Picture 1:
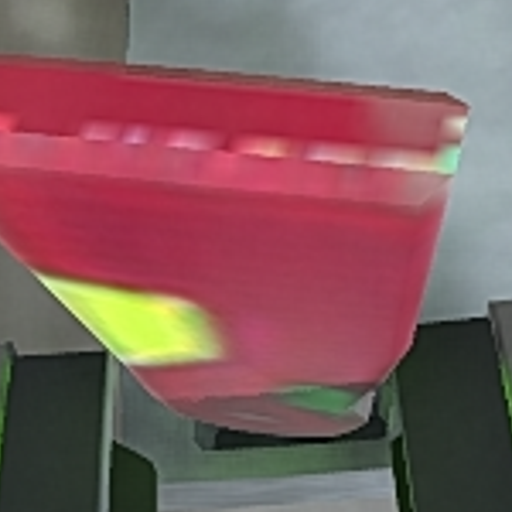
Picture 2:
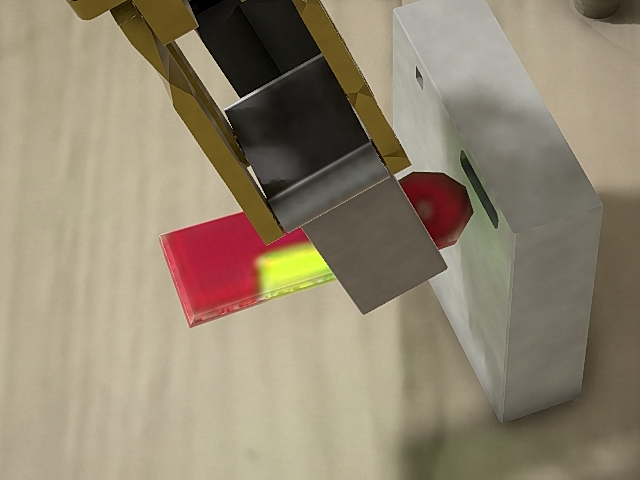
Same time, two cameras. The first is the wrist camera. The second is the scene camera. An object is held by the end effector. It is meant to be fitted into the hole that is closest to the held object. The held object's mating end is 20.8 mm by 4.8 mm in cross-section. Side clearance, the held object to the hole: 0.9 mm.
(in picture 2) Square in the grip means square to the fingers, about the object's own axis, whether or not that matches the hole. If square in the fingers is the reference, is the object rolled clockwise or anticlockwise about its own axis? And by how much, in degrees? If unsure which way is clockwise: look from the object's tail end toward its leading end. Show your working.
Across its leading end, its midline runs from [461, 182] to [477, 216]
Square in the fingers, that would run from [461, 184] to [477, 214]
So it's rolled about 11° clockwise
So: 11° clockwise
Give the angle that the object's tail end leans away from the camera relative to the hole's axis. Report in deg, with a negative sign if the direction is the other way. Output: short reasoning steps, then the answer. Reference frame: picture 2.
If it were straight, the object would be seen about 75° from end-on
It's seen about 72° from end-on
Its tail end leans 75 - 72 = 3° nearer to the camera, so its leading end points further from the camera
So: -3
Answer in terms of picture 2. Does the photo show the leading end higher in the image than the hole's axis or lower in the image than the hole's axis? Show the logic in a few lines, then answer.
Leading end at [469, 199], hole at [479, 189]
Gap along the axis ≈ 3.4 mm
Pushed straight in, it lands at [482, 195]
Its miss has a component of 6.7 px toward the bottom of the picture
Scale that way ≈ 4.34 px/mm
Offset = 6.7 / 4.34 = 1.5 mm
So: Lower
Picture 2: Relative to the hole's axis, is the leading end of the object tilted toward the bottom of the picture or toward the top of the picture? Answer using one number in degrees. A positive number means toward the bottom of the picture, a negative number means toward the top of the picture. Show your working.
Leading end at [469, 199]
50 mm back along its center line: [264, 257]
If it were straight, that would be at [264, 264]
The difference has a component of 6.8 px toward the top of the picture
At about 4.44 px/mm, that's 6.8 / 4.44 = 1.5 mm
Its tail end leans asin(1.5 / 50) = 2° that way, so its leading end points toward the bottom of the picture
So: 2
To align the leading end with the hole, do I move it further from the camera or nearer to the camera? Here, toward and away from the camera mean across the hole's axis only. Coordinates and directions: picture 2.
Further
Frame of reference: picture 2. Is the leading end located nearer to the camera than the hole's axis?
Yes
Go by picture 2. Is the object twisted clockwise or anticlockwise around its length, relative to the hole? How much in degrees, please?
10° clockwise
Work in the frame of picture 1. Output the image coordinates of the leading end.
[272, 414]
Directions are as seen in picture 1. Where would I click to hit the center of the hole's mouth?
[293, 416]
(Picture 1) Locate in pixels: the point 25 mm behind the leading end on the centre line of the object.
[252, 364]
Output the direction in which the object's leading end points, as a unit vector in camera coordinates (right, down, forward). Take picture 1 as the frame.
[-0.02, 0.39, 0.92]
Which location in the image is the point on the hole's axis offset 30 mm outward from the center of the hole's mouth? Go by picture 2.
[357, 227]
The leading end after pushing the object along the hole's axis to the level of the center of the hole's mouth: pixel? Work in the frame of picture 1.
[274, 420]
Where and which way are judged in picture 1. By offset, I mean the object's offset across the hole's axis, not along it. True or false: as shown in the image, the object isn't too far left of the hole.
False
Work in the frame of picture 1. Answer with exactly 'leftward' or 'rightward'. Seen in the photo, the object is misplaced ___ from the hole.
leftward
